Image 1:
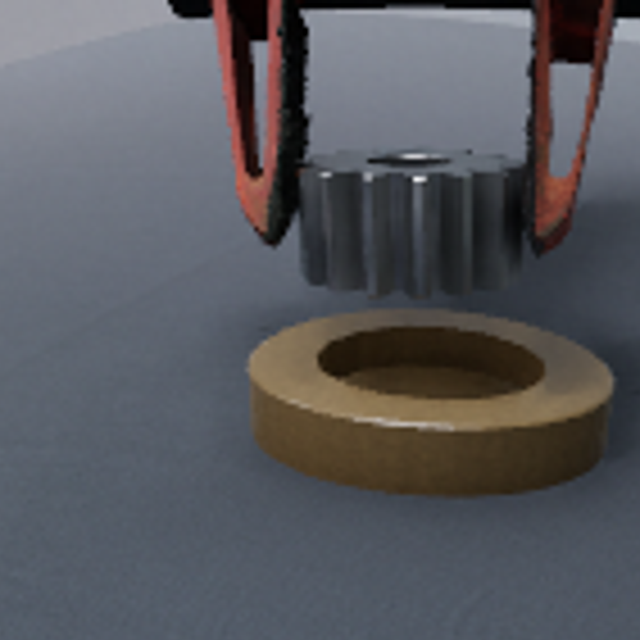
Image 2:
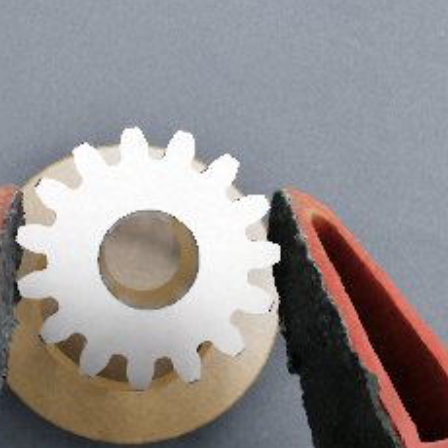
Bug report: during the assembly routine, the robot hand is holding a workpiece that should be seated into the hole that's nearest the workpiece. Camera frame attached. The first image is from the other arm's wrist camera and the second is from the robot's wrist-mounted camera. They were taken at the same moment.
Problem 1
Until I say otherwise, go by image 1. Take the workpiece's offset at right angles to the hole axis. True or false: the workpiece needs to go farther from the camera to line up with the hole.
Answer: True

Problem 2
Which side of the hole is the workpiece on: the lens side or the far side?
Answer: the lens side

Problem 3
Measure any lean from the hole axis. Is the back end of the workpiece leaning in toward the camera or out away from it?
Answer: away

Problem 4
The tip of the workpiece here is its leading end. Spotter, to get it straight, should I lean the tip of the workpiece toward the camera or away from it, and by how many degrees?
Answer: Away from the camera, 3°

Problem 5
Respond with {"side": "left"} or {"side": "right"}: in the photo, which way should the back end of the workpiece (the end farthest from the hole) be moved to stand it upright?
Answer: {"side": "right"}

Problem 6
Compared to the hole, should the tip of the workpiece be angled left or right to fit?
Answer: Left.

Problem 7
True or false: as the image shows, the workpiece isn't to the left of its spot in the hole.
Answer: False
